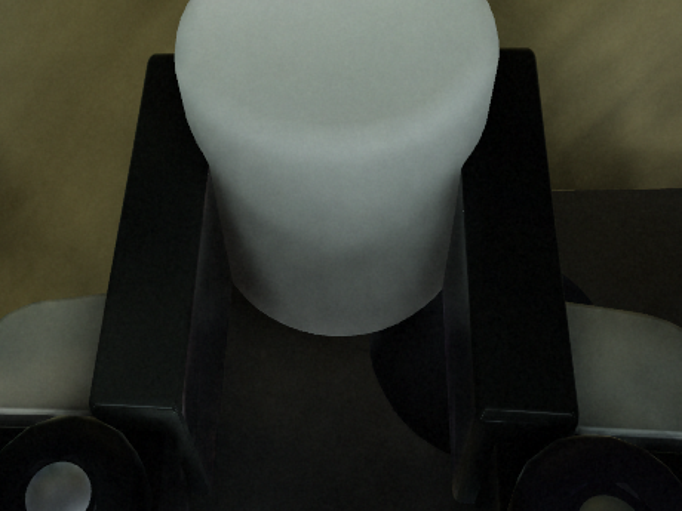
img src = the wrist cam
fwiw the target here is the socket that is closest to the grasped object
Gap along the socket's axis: 20.6 mm
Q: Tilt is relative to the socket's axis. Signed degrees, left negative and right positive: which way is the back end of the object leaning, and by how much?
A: -2°
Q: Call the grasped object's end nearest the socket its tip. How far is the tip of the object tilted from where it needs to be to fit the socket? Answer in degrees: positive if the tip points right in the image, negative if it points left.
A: +2°
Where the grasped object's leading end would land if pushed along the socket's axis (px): (335, 320)
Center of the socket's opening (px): (490, 348)
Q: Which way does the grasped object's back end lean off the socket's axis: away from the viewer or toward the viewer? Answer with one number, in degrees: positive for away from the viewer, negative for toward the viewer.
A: 2
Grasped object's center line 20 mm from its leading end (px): (334, 118)
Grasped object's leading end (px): (337, 237)
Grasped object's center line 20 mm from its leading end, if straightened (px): (340, 125)
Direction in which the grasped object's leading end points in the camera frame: [0.10, 0.61, 0.78]
